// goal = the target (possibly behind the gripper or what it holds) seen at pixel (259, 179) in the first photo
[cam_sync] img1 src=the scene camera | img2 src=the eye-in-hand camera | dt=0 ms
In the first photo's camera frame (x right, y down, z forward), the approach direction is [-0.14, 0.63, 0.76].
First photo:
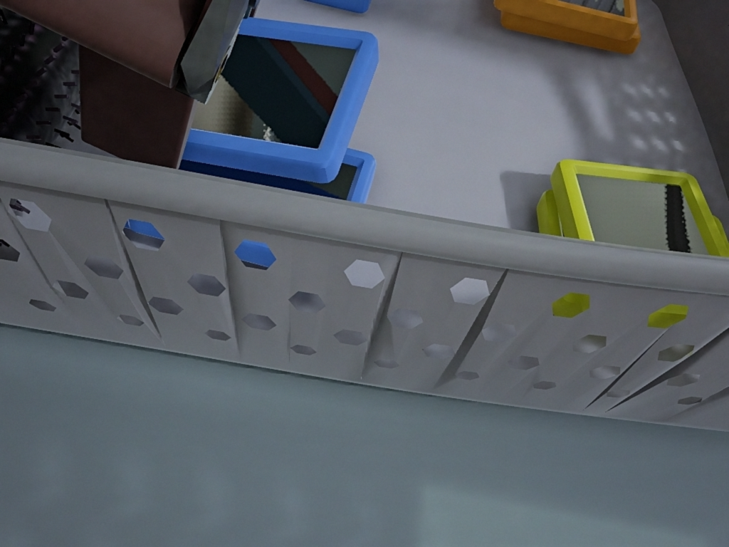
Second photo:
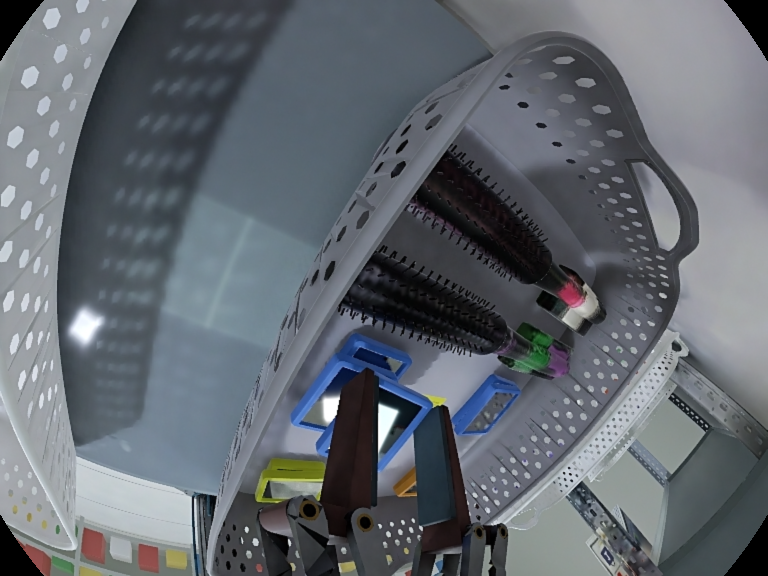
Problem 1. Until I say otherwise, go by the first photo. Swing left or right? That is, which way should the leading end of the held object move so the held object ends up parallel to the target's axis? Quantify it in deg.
13° left
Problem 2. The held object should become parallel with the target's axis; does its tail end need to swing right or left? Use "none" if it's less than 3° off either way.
right
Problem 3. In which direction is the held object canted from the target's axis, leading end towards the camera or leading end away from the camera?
away
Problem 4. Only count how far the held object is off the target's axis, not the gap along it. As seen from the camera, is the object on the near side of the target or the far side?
far
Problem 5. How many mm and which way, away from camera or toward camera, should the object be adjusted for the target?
11 mm toward the camera.
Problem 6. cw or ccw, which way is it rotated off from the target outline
cw
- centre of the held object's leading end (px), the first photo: (253, 101)
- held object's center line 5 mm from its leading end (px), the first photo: (249, 85)
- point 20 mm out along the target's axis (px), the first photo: (261, 113)
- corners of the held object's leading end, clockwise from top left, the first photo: (187, 29), (382, 54), (334, 188), (118, 150)
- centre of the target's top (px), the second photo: (345, 404)
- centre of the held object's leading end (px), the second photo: (372, 422)
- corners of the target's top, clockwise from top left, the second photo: (341, 358), (401, 380), (348, 438), (289, 425)
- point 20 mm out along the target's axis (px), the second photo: (356, 432)
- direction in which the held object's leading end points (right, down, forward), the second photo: [-0.29, -0.20, 0.93]
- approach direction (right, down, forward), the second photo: [-0.36, -0.44, 0.82]
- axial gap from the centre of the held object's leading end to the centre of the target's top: 15 mm
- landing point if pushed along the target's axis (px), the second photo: (363, 402)
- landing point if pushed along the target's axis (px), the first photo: (252, 150)
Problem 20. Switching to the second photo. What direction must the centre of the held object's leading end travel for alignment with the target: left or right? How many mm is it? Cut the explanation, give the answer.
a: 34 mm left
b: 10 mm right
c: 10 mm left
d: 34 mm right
c
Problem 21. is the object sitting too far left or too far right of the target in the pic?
too far right
